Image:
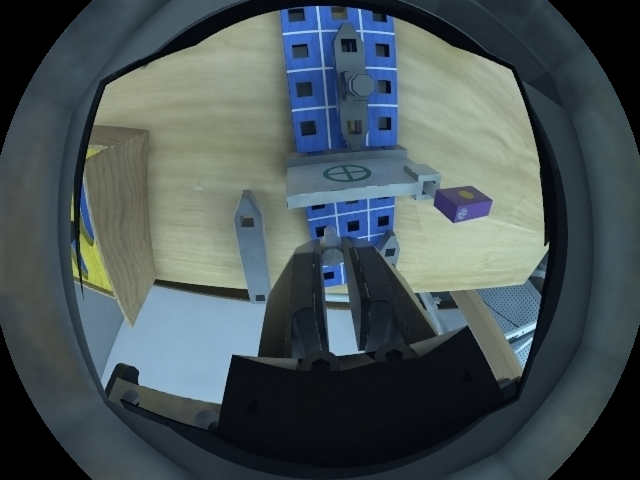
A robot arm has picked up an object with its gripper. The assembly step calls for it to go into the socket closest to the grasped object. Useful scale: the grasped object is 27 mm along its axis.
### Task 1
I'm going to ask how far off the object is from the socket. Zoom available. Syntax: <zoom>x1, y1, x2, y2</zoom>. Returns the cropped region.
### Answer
<zoom>290, 180, 400, 290</zoom>
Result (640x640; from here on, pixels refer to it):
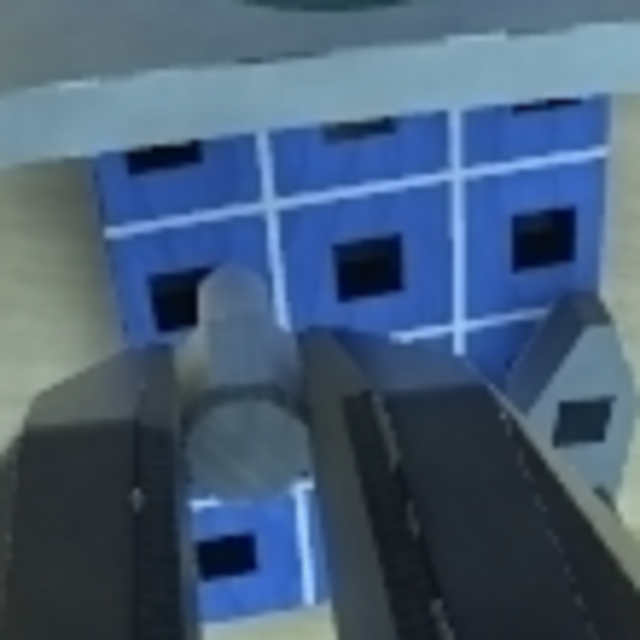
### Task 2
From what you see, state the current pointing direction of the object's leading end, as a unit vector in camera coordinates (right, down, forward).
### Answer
[-0.01, -0.51, 0.86]
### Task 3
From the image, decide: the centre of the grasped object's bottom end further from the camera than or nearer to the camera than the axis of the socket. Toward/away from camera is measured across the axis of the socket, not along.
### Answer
further
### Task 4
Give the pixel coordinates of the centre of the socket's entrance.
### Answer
[161, 136]
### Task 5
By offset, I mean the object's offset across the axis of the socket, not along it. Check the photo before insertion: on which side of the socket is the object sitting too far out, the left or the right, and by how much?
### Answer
The right, 3.4 mm
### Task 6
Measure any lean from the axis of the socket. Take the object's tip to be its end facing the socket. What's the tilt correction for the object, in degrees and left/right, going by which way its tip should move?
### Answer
5° left
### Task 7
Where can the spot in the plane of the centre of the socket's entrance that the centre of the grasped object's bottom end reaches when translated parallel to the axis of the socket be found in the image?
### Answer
[195, 145]
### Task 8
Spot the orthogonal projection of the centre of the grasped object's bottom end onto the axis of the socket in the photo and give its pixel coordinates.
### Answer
[191, 272]
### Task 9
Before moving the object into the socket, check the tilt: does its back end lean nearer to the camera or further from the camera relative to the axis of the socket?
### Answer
nearer
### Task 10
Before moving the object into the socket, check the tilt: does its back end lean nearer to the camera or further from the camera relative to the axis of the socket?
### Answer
nearer
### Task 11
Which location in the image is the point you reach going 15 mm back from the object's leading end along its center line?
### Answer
[239, 368]
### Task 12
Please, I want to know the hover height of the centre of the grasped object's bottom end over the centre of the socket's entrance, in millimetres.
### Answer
27.1 mm
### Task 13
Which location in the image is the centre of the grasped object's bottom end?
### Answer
[231, 282]
